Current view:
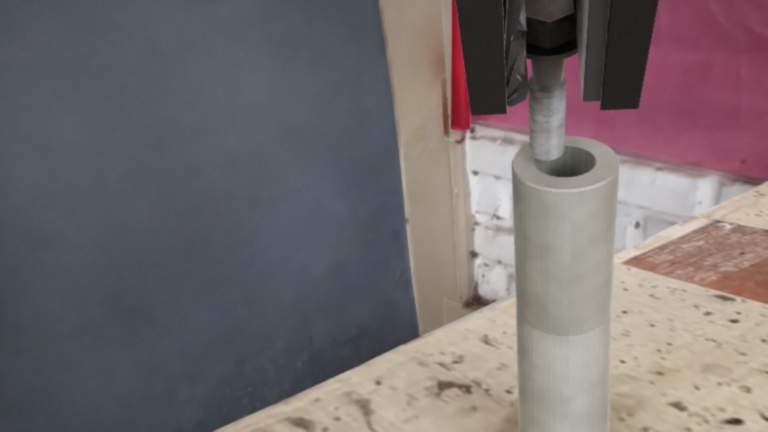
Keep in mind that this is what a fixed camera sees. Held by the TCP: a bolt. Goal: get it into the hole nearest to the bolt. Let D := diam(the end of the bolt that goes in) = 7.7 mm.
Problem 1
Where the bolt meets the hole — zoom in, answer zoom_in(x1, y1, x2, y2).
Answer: zoom_in(430, 30, 620, 220)
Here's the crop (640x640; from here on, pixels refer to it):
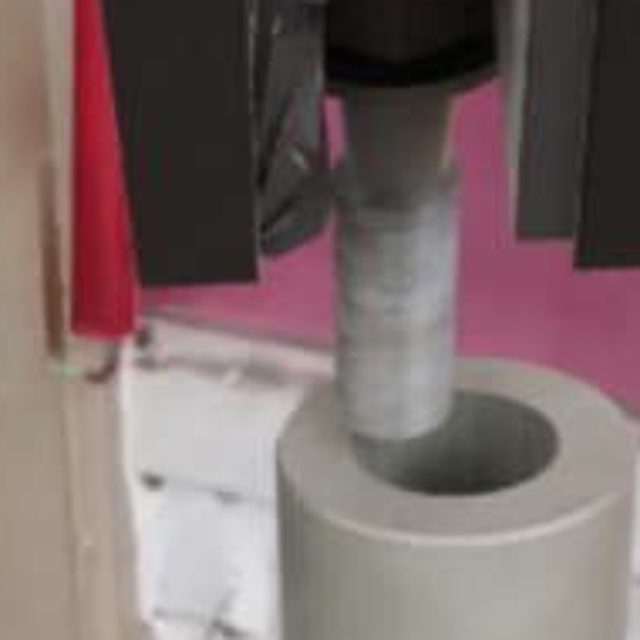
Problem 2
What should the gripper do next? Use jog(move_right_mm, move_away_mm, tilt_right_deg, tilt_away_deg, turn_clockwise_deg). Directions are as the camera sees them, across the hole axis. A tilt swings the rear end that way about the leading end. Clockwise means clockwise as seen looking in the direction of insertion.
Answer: jog(3.9, -2.4, -1, 13, 0)
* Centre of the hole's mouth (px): (454, 441)
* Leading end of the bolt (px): (393, 399)
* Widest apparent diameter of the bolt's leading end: 119 px
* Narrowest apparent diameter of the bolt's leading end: 79 px
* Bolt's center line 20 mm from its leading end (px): (396, 160)
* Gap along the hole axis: 2 mm
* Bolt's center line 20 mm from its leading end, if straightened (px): (393, 123)
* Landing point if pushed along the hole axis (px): (393, 424)
